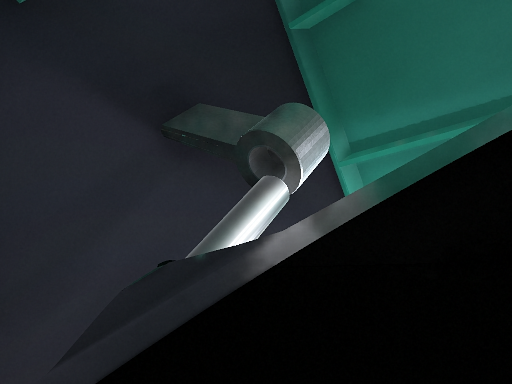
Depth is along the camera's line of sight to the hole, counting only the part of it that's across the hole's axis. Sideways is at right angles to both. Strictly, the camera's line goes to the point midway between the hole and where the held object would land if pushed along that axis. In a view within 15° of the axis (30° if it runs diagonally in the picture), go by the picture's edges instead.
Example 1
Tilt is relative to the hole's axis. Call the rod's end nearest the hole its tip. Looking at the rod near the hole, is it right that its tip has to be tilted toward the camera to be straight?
No
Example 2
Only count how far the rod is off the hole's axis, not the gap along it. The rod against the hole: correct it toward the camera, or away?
toward the camera
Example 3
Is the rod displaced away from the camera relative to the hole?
Yes
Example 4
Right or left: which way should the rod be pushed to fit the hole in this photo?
It should be pushed to the left.
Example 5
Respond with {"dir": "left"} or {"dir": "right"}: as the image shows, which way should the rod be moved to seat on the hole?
{"dir": "left"}
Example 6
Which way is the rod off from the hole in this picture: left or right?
right
